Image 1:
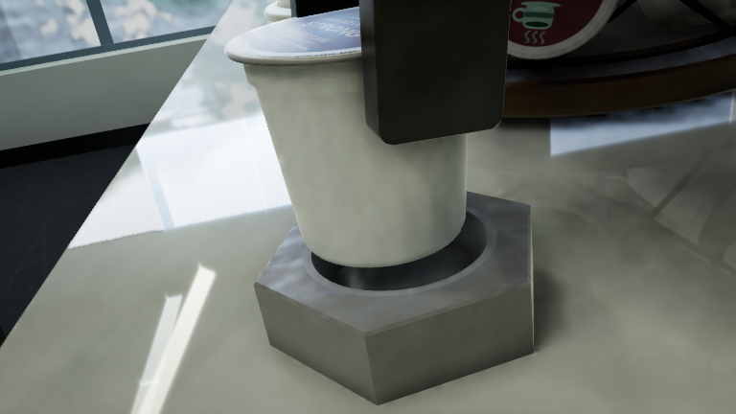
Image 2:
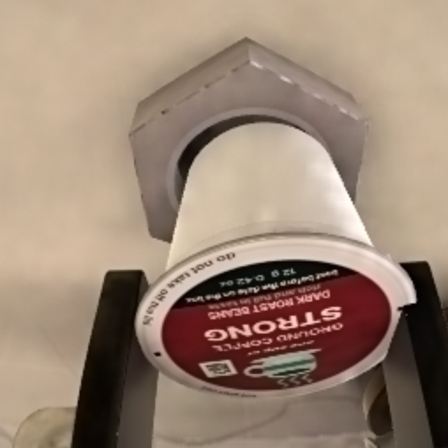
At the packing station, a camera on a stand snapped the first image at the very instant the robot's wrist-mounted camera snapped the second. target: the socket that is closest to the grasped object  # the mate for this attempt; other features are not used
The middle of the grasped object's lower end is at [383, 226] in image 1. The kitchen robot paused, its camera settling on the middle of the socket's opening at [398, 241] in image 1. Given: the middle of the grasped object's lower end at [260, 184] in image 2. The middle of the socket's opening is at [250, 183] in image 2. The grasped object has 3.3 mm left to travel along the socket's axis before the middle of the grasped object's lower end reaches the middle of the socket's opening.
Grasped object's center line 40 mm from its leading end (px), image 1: [358, 48]
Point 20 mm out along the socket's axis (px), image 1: [385, 158]
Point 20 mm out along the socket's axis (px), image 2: [257, 238]
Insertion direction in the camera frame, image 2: [-0.13, -0.67, 0.73]
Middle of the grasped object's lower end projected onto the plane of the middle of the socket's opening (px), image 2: [259, 176]
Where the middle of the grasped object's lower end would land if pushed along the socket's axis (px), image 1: [385, 239]

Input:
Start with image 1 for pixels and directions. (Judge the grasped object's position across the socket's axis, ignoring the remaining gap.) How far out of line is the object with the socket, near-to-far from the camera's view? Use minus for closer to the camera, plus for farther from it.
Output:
+1.6 mm

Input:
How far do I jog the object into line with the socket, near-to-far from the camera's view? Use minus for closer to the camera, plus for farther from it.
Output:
-1.6 mm

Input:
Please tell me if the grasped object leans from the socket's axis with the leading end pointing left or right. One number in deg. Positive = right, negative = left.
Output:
-1.0

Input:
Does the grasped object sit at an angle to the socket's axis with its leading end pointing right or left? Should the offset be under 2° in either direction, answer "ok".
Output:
ok
